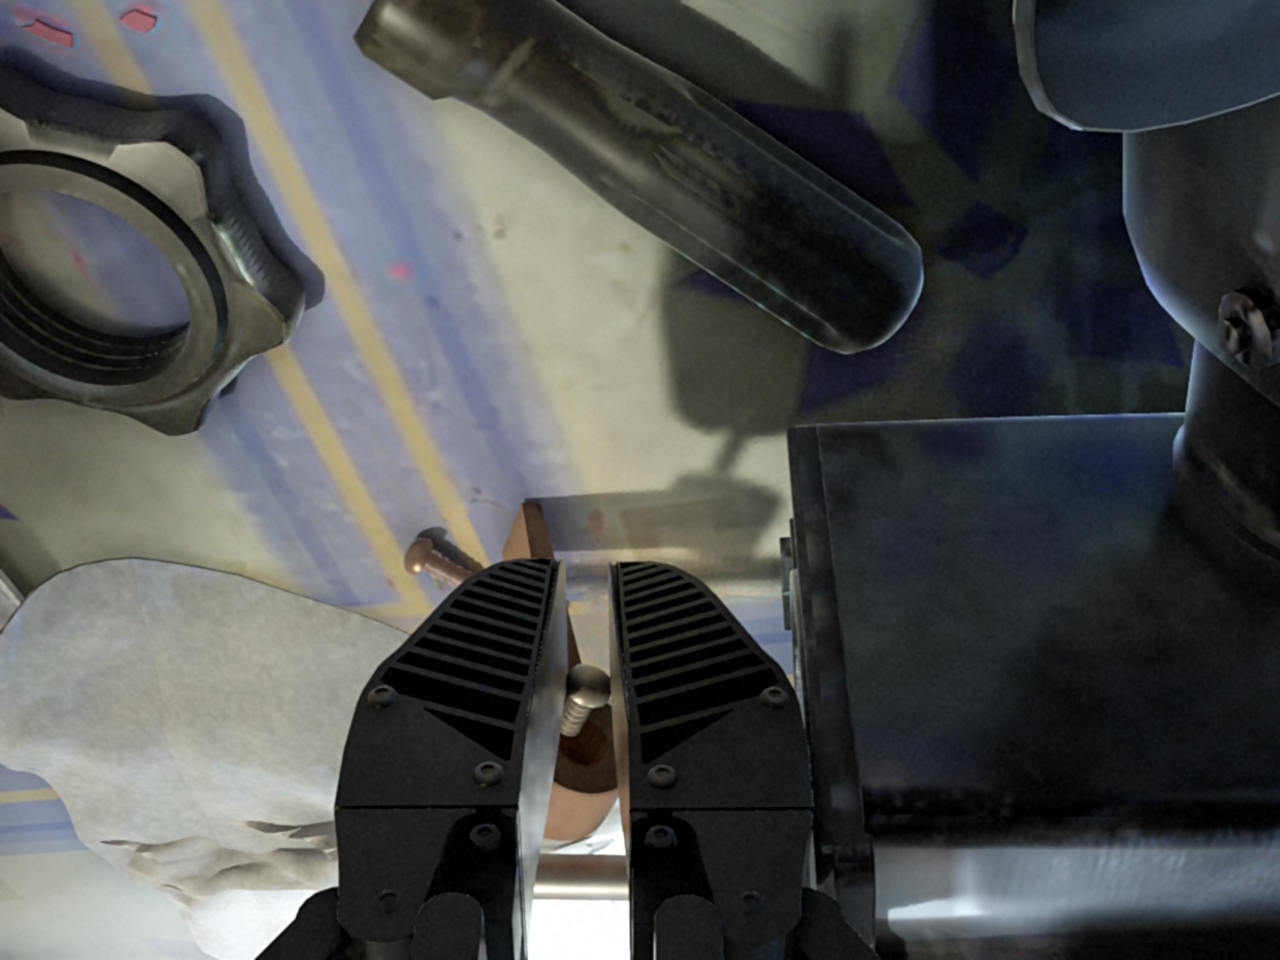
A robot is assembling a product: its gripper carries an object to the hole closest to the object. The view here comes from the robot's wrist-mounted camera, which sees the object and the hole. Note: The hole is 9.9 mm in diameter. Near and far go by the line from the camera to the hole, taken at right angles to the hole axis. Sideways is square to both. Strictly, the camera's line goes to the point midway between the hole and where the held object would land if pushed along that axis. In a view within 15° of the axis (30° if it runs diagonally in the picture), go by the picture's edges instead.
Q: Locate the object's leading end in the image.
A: [564, 732]

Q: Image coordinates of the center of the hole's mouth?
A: [582, 741]

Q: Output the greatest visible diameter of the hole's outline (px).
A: 55 px

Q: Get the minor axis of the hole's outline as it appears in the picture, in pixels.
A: 44 px

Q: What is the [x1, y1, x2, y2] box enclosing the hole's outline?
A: [555, 717, 608, 766]

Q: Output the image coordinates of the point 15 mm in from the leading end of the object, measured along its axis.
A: [592, 678]

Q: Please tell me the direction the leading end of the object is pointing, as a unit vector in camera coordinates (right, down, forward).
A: [-0.35, 0.72, 0.60]

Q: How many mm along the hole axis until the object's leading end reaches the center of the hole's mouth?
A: 2 mm

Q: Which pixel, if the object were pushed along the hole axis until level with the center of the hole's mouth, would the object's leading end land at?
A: [561, 739]

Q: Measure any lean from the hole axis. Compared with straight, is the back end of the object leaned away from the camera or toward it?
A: Away from the camera

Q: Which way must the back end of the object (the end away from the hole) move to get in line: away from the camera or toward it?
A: Toward it

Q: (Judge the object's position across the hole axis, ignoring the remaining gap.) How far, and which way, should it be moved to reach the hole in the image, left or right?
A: 3 mm right

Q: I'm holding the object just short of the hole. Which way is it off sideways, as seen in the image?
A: Left.

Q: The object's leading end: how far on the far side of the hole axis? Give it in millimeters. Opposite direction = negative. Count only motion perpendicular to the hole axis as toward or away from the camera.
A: -2

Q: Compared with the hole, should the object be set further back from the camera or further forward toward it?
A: Further back
